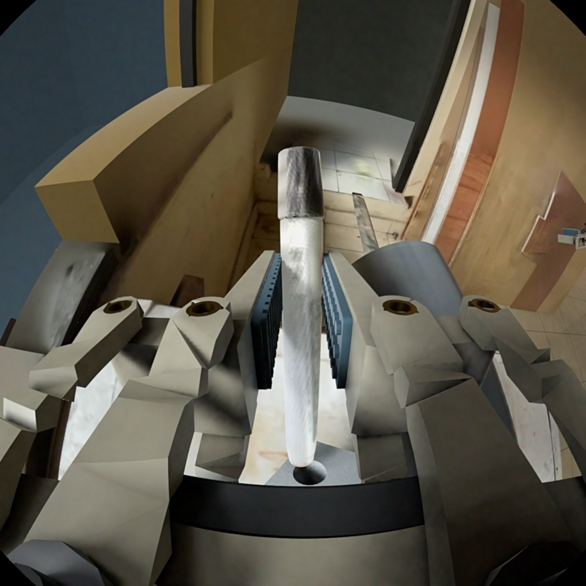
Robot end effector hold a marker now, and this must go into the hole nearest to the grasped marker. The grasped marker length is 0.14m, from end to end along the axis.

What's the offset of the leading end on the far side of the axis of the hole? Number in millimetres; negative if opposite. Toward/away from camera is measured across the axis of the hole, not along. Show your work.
Leading end at [300, 458], hole at [309, 472]
Gap along the axis ≈ 7.8 mm
Pushed straight in, it lands at [301, 468]
Its miss has a component of 4.1 px away from the camera
Scale that way ≈ 1.34 px/mm
Offset = 4.1 / 1.34 = 3.1 mm
Answer: 3.1

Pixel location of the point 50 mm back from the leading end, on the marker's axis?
[300, 379]

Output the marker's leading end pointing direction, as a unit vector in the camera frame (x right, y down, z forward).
[0.01, 0.98, 0.21]

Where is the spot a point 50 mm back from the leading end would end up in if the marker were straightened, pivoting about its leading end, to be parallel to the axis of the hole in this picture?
[298, 378]

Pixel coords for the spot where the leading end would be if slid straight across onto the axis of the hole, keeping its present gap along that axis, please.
[309, 462]
